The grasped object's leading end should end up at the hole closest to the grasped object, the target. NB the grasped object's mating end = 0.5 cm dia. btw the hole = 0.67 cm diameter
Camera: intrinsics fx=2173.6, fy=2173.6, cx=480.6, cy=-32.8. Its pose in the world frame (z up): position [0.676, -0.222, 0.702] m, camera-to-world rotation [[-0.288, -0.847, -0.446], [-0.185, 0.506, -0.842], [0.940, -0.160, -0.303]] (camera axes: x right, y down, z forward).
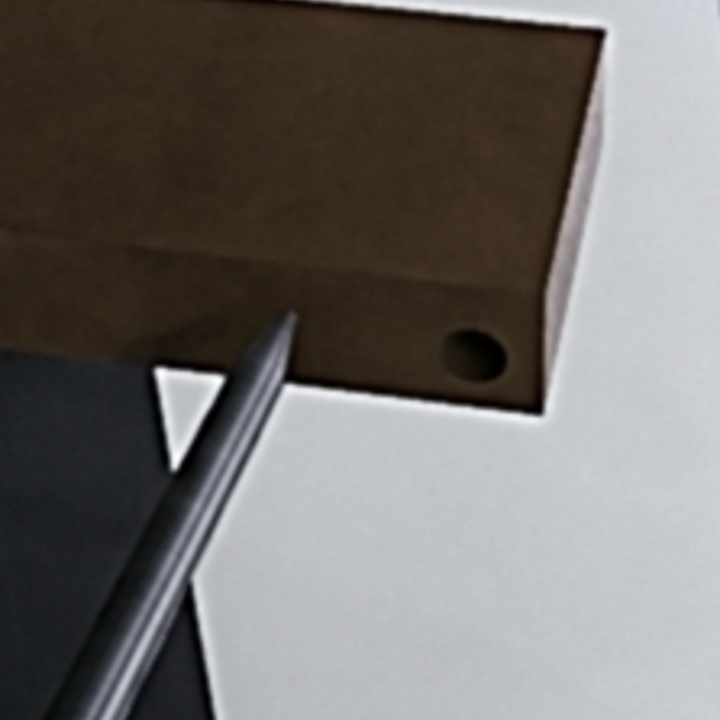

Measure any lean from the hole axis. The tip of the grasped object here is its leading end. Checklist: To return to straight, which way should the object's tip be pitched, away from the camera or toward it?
The tip should be pitched 10° toward the camera.

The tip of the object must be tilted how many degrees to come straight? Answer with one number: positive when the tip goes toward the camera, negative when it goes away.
+10°

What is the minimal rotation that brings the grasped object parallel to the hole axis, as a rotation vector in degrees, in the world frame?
[-2, 0, 10]

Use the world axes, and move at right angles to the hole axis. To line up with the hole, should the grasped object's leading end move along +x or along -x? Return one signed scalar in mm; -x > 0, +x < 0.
13.9

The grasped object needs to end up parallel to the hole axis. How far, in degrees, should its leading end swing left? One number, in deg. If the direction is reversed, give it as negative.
3

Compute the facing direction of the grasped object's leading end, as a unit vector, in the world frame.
[-0.14, -0.99, -0.04]

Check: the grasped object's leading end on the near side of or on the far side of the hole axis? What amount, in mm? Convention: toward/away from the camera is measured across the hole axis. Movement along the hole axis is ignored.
Near side, 5.5 mm

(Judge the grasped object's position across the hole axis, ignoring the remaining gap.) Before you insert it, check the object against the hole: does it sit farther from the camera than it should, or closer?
Closer

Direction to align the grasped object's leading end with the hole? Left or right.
Right

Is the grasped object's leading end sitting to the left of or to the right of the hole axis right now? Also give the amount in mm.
Left, 17.6 mm

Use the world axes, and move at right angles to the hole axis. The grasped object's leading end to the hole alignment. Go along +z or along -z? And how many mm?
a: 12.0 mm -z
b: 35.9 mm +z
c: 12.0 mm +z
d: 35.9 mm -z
c
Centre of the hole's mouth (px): (472, 356)
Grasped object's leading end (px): (289, 314)
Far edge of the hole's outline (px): (464, 380)
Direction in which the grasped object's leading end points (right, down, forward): [0.18, -0.38, 0.91]
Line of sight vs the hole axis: 44 degrees
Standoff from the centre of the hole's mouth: 7.8 mm
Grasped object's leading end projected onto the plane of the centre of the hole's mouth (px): (309, 259)
